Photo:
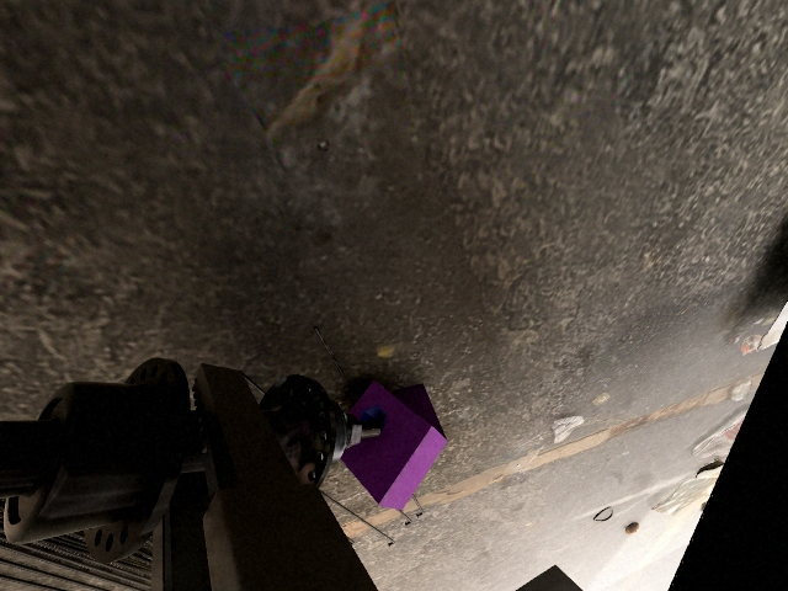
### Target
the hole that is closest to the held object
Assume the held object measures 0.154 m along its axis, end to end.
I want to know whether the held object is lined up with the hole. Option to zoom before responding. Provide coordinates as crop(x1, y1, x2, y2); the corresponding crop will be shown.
crop(310, 360, 440, 490)
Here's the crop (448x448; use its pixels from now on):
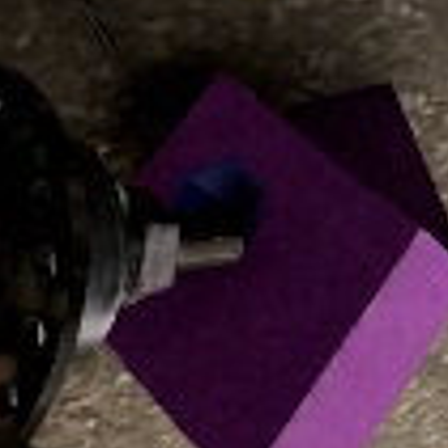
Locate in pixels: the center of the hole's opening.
[216, 209]
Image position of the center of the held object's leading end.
[226, 238]
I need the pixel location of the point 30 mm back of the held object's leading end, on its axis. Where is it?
[84, 249]
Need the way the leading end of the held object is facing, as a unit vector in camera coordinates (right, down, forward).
[0.53, 0.30, 0.79]
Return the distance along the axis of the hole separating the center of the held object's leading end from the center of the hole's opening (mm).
6.6 mm
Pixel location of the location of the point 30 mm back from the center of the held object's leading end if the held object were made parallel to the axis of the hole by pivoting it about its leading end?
[127, 174]
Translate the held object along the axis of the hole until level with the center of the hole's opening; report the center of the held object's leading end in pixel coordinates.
[244, 249]
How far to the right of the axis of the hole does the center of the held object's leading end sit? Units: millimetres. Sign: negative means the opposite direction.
5.0
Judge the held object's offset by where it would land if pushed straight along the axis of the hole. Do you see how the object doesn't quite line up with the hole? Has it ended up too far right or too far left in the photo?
It's ended up too far right.
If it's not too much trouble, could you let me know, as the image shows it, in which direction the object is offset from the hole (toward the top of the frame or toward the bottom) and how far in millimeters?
Toward the bottom of the frame, 6.4 mm
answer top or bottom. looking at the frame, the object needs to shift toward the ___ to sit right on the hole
top
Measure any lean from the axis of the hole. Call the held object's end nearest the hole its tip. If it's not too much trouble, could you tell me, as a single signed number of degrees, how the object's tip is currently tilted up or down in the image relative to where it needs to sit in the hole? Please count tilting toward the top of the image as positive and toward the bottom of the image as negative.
+15°
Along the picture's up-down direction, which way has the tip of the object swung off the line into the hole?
Upward
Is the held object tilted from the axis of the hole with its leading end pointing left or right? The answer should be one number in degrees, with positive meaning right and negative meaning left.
11
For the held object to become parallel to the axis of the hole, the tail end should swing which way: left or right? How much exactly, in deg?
Right, 11°
